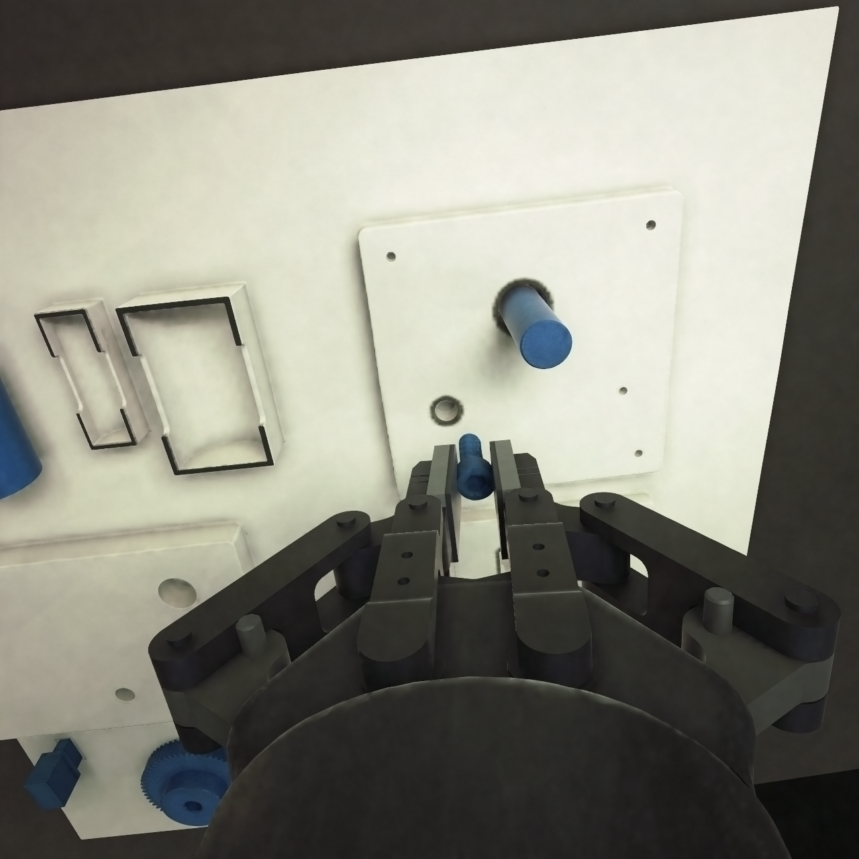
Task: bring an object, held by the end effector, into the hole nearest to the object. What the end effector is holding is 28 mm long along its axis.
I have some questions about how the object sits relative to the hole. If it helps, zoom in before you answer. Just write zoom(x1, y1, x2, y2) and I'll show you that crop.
zoom(380, 400, 510, 530)
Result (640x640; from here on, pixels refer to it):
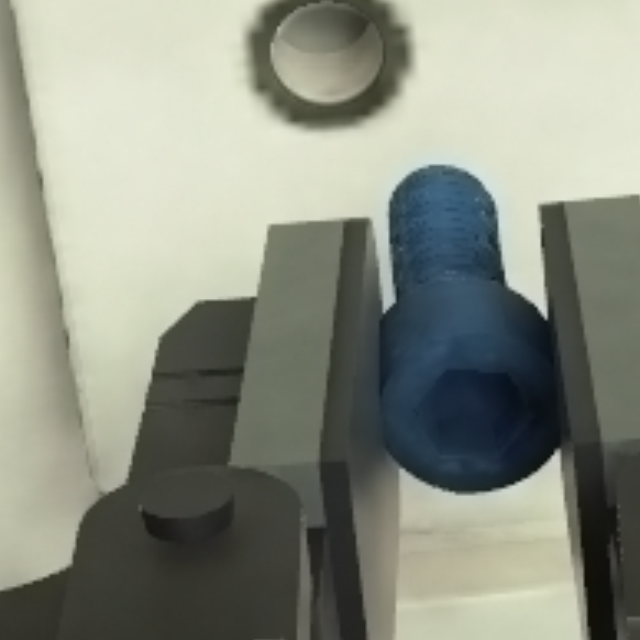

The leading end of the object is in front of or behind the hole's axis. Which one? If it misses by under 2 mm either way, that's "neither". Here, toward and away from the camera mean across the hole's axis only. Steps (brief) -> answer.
Leading end at (441, 211), hole at (327, 55)
Gap along the axis ≈ 23.2 mm
Pushed straight in, it lands at (413, 74)
Its miss has a component of 33.2 px away from the viewer
Scale that way ≈ 11.3 px/mm
Offset = 33.2 / 11.3 = 2.9 mm
So: behind

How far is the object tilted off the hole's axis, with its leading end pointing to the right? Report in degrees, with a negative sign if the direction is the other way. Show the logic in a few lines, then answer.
Leading end at (441, 211)
20 mm back along its center line: (463, 353)
If it were straight, that would be at (470, 353)
The difference has a component of 7.3 px to the left
At about 15.0 px/mm, that's 7.3 / 15.0 = 0.5 mm
Its tail end leans asin(0.5 / 20) = 1° that way, so its leading end points to the right
So: 1
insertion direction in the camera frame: [-0.04, -0.45, 0.89]
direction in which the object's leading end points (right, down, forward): [-0.01, -0.45, 0.89]
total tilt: 1°
